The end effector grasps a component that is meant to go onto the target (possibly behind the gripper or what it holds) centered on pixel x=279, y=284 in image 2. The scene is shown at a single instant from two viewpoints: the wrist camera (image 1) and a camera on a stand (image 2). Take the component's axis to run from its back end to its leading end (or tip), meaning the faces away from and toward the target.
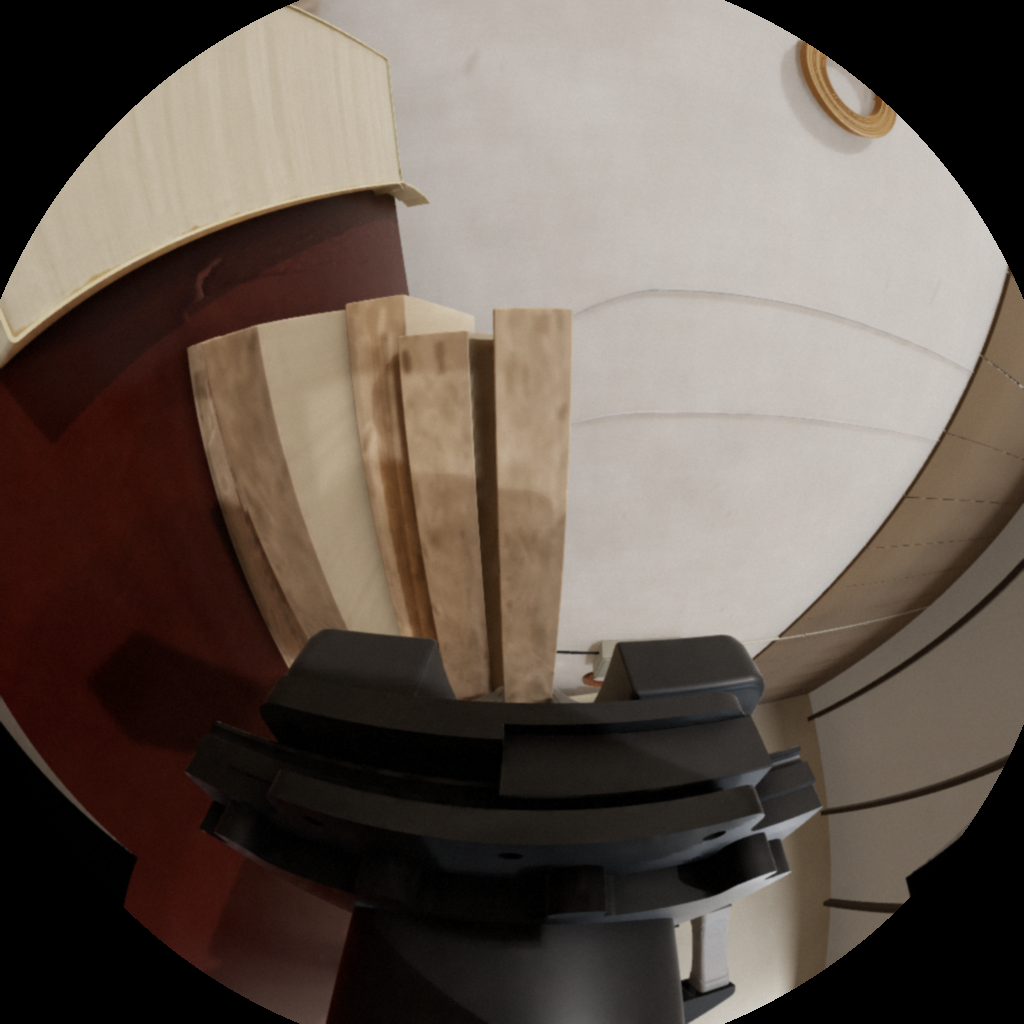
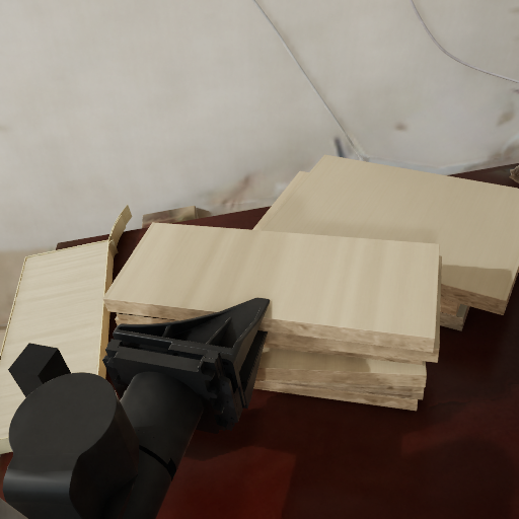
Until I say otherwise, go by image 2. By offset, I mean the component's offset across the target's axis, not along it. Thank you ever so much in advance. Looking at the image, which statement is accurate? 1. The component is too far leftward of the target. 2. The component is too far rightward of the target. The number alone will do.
1

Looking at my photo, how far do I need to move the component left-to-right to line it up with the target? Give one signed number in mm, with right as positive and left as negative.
+5.2 mm

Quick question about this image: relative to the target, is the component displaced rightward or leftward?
It's displaced leftward.

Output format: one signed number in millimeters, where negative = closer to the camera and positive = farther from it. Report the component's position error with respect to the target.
-3.1
